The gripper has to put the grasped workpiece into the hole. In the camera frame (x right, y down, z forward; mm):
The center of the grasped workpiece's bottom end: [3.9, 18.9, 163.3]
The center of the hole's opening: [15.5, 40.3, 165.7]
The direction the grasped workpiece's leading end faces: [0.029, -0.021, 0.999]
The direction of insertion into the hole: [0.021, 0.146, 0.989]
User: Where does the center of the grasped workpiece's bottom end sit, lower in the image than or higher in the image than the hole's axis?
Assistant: Higher

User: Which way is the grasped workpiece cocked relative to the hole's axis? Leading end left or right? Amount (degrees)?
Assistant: Right, 0.5°

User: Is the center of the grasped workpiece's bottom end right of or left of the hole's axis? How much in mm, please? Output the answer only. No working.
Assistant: Left, 11.5 mm

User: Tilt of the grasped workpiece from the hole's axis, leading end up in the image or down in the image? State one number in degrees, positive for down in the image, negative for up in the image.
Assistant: -9.6
